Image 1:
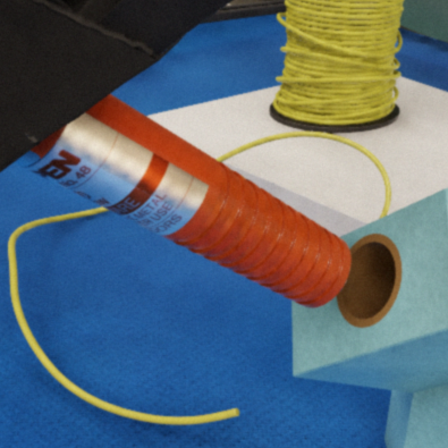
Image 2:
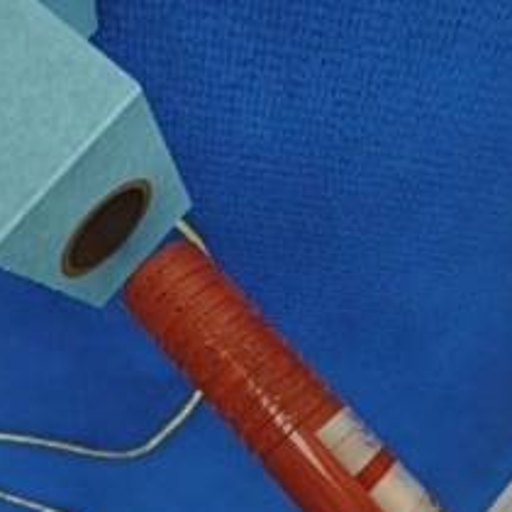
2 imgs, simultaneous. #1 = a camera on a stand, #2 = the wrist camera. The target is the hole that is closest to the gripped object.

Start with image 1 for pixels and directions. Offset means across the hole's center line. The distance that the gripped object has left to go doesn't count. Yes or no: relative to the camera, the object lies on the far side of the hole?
Yes

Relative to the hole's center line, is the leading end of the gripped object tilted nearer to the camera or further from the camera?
further

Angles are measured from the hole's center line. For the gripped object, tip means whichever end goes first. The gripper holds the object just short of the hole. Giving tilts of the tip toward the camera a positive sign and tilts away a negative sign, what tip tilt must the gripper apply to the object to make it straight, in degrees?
+4°

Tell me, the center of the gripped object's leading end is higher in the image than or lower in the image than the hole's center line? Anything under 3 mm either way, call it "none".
none

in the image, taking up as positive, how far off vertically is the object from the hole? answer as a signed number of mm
-1.0 mm

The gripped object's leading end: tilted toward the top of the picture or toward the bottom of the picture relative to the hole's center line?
down

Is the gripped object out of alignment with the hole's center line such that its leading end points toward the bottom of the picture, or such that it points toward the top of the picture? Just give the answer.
down

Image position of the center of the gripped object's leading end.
(323, 273)

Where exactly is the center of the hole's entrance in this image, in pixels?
(367, 280)

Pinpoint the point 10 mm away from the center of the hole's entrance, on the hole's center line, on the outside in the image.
(334, 271)

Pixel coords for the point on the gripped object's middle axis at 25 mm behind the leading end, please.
(237, 225)

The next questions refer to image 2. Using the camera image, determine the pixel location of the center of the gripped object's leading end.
(158, 272)

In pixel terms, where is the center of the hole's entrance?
(108, 229)

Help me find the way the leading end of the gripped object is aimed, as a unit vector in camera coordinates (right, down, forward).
[-0.67, -0.72, 0.18]

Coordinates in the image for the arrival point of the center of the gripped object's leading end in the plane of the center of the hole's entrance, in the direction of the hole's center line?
(111, 233)

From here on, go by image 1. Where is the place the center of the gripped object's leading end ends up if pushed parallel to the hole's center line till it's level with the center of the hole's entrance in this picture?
(360, 282)

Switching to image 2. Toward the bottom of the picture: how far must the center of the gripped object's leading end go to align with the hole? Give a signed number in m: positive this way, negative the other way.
-0.0001
